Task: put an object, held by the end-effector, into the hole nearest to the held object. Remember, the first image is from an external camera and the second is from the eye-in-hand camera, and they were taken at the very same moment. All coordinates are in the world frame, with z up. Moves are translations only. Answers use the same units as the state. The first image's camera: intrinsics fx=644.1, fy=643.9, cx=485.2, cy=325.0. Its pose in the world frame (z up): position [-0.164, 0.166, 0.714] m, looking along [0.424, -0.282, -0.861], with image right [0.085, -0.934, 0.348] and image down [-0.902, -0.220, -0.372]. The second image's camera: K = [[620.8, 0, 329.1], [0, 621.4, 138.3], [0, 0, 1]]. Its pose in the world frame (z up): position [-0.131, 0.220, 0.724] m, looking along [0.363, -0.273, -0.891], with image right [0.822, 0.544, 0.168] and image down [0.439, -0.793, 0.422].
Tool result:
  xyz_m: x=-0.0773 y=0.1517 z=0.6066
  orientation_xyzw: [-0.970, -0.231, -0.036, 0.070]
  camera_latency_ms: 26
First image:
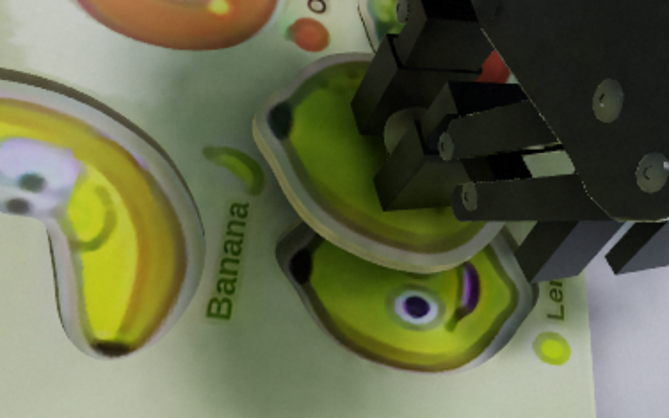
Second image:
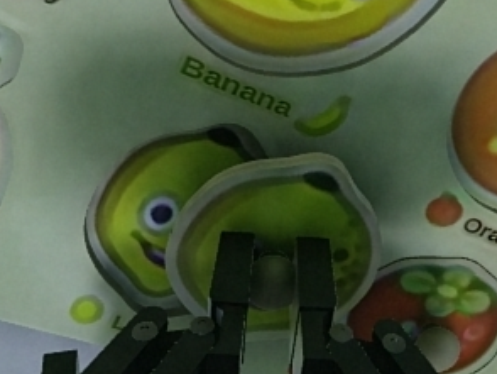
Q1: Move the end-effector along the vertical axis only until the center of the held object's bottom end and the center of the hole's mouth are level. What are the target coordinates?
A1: x=-0.0773 y=0.1517 z=0.5954
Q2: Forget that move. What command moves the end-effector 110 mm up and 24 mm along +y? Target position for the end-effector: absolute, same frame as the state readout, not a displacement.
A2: x=-0.0773 y=0.1757 z=0.7166
